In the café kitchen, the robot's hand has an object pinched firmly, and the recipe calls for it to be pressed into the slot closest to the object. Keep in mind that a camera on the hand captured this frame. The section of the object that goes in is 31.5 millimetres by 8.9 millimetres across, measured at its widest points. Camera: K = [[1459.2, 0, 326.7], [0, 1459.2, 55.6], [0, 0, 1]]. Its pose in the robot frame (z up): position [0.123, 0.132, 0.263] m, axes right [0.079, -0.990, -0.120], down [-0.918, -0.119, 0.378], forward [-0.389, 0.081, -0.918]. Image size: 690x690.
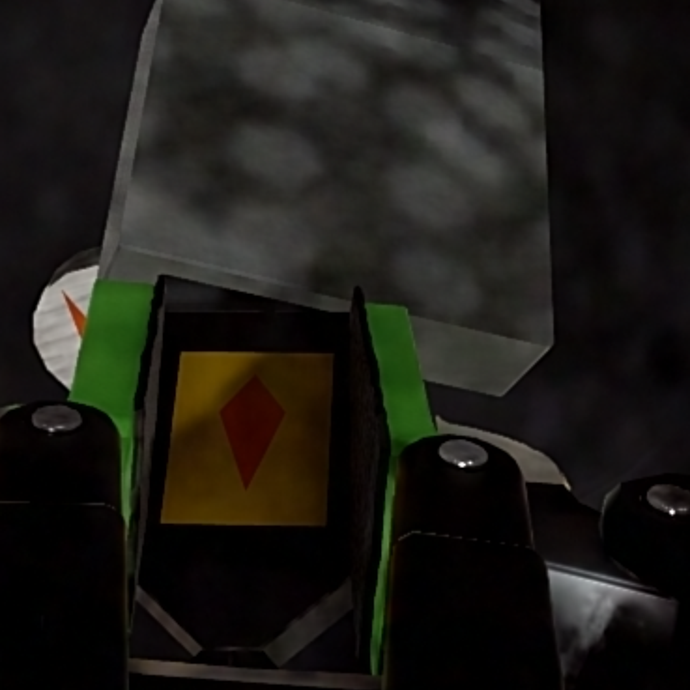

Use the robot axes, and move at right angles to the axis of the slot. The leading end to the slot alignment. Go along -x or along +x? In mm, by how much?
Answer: -x, 12.7 mm
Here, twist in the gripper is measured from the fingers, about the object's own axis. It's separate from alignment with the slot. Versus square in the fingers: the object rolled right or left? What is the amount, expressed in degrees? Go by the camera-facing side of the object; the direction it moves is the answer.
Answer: left, 9 degrees
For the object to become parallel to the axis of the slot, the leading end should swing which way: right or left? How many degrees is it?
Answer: right, 1 degree
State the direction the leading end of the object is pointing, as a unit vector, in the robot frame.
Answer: [0.45, 0.10, -0.89]
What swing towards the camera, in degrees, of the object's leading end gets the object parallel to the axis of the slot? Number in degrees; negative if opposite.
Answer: 1
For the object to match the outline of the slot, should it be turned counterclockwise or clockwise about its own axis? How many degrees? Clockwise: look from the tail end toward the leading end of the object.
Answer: clockwise, 22 degrees
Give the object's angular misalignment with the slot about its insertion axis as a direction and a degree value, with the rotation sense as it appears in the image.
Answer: anticlockwise 22 deg
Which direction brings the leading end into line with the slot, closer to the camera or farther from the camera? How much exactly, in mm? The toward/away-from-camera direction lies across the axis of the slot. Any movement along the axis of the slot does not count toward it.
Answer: farther, 14.3 mm
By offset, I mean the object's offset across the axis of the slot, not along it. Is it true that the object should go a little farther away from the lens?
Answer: Yes
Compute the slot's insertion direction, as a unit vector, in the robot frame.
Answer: [0.46, 0.08, -0.88]
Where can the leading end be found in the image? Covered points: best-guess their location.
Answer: (263, 326)
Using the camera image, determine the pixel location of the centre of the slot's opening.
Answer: (266, 315)
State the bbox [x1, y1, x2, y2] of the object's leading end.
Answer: [158, 309, 366, 342]
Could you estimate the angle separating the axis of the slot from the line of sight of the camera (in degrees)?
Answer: 61 degrees
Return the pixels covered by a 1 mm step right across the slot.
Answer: 7.2
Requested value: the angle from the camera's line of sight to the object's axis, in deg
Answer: 60 degrees
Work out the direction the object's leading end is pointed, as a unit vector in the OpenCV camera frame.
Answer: [0.04, -0.76, 0.65]
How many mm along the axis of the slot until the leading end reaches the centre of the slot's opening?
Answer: 9.6 mm
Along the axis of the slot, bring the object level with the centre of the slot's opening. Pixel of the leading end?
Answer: (270, 261)
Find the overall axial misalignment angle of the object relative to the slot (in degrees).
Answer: 1 degree
